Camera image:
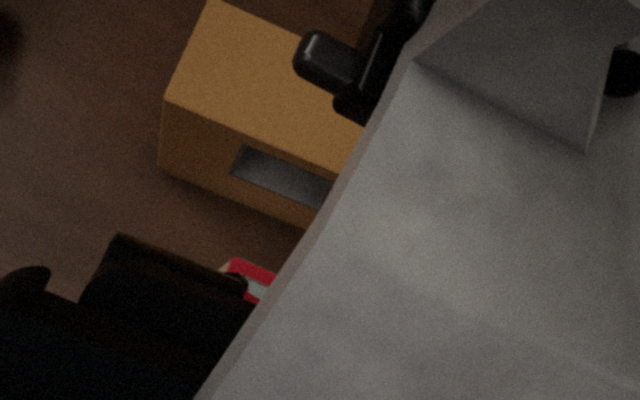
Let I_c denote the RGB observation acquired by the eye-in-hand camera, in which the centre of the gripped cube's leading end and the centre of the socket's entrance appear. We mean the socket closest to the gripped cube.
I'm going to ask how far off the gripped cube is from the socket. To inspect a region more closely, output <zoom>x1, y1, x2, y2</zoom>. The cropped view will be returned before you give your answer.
<zoom>150, 30, 500, 380</zoom>
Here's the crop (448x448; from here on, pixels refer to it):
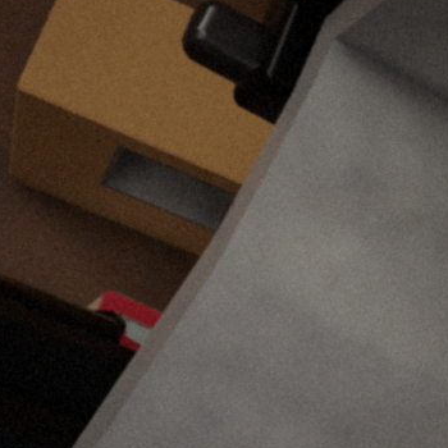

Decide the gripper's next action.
Swing the gripped cube's rear end 8° to the far side, pivoting on its leading end. Roll it 5° counterclockwise, as seen from its rear end. Shift the gripped cube 6 mm left and 19 mm to the far side. Then guide it straight in.

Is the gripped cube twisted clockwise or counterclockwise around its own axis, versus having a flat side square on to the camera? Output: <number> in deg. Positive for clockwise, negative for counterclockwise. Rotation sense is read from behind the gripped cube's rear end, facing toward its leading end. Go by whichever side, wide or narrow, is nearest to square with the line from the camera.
13

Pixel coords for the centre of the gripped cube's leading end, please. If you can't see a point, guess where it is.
(150, 330)

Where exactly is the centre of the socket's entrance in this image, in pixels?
(173, 193)

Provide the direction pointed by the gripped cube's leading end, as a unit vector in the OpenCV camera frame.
[0.31, -0.86, 0.42]

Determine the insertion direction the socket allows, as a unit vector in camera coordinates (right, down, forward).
[0.33, -0.90, 0.29]

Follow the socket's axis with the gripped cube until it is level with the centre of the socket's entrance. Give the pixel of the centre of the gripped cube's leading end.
(207, 178)
